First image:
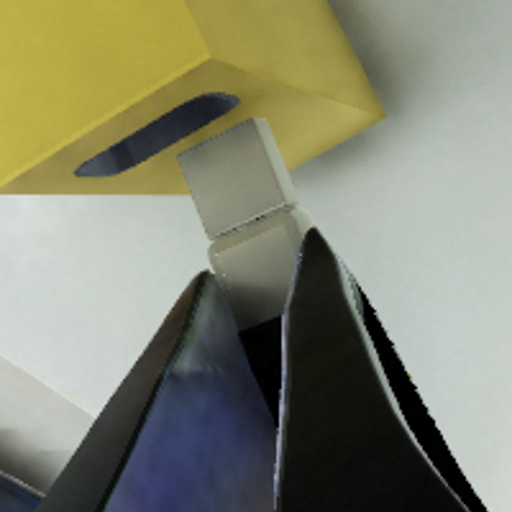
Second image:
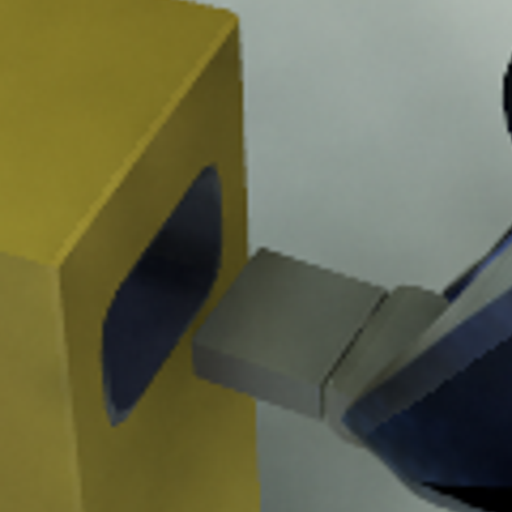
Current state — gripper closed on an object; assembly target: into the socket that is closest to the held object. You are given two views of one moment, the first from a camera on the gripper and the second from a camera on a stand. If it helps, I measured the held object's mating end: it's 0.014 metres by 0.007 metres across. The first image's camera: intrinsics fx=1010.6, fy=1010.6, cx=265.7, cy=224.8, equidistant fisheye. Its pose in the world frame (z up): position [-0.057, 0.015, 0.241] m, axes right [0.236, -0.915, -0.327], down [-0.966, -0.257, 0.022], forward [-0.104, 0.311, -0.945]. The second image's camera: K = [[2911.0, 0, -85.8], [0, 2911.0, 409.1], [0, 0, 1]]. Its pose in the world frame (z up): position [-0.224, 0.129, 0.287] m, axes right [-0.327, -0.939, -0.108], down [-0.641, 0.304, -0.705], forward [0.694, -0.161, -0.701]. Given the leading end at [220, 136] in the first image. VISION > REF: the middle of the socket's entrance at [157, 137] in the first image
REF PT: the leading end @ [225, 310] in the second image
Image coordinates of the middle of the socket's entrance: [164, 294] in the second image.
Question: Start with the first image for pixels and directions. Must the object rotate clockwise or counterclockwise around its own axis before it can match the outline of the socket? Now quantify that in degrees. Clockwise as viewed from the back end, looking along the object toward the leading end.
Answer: clockwise, 4°

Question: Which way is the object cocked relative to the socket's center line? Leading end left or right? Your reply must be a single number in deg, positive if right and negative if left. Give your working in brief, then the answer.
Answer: Leading end at [220, 136]
20 mm back along its center line: [277, 281]
If it were straight, that would be at [287, 277]
The difference has a component of 11.1 px left
At about 7.99 px/mm, that's 11.1 / 7.99 = 1.4 mm
Its back end leans asin(1.4 / 20) = 4° that way, so its leading end points right
=> 4

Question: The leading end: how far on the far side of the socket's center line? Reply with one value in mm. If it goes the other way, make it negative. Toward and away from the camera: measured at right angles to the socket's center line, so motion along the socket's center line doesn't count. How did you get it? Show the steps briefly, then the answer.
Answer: The first image: leading end at [220, 136], socket at [157, 137]
The second image: leading end at [225, 310], socket at [164, 294]
Let g be the gap along the axis, d the offset away from the first image's camera, and s the offset to the right in the first image
s ≈ 7.3 mm
In the first image it looks 3.3 mm out along the axis: 0.97 g + 0.25 d - 0.01 s = 3.3
In the second image it looks -0.2 mm across the axis (down is positive): 0.89 d - 0.45 s = -0.2
Solving: g = 2.6 mm, d = 3.5 mm
=> 3.5
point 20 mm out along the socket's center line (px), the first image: [224, 281]
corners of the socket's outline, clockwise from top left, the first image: [70, 172], [202, 93], [241, 103], [118, 174]
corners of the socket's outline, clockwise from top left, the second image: [213, 159], [219, 275], [113, 431], [103, 315]
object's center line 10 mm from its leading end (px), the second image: [334, 347]
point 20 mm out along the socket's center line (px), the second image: [397, 362]
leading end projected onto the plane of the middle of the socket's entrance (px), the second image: [197, 302]
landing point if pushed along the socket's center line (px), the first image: [212, 118]
